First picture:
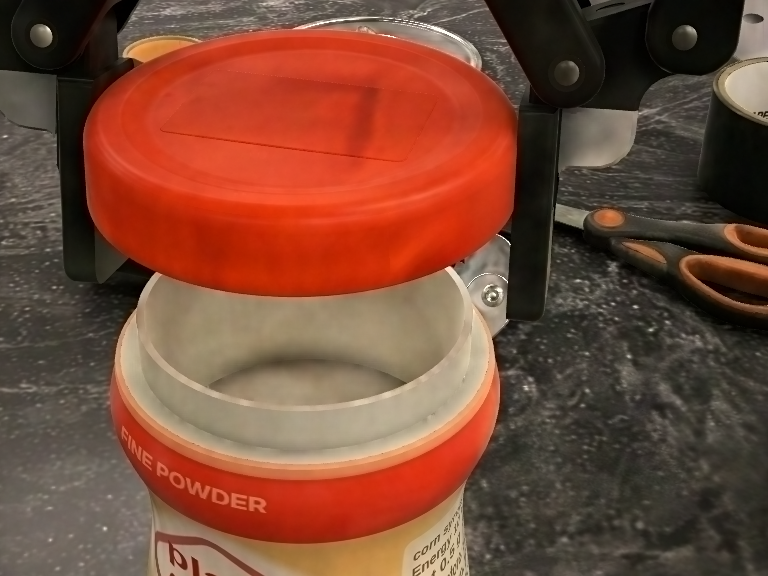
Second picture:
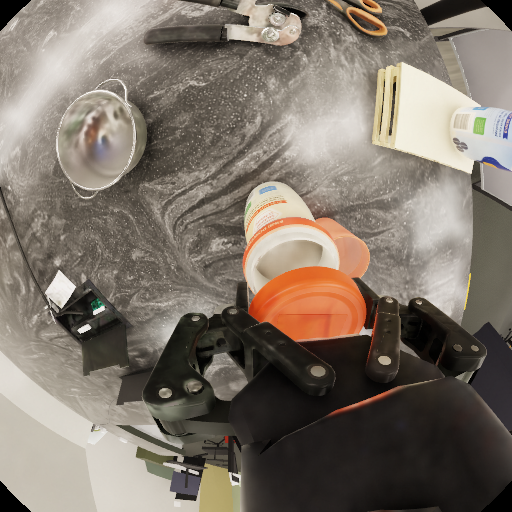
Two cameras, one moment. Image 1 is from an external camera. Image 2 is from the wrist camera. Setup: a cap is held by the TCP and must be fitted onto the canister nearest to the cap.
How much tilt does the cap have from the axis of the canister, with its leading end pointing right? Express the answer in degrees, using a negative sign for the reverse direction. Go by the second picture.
1
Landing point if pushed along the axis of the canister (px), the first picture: (305, 328)
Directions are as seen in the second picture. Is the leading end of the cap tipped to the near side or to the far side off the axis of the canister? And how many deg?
Far side, 1°
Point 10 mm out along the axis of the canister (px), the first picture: (305, 260)
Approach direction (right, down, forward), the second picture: [-0.04, -0.49, 0.87]
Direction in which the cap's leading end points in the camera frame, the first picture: [-0.01, 0.84, 0.54]
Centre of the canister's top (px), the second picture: (295, 277)
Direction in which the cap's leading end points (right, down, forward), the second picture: [-0.03, -0.48, 0.87]
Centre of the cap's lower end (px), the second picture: (306, 315)
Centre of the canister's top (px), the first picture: (305, 304)
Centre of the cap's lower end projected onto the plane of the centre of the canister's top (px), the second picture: (297, 286)
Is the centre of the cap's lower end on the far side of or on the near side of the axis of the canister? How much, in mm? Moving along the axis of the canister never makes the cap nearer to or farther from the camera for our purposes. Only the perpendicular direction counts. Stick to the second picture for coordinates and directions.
Far side, 8.0 mm
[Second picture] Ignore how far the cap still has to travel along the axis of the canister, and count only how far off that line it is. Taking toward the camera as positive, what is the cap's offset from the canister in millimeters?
-8.0 mm
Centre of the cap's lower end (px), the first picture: (303, 181)
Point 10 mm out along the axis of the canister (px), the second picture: (298, 286)
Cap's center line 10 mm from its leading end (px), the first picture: (302, 128)
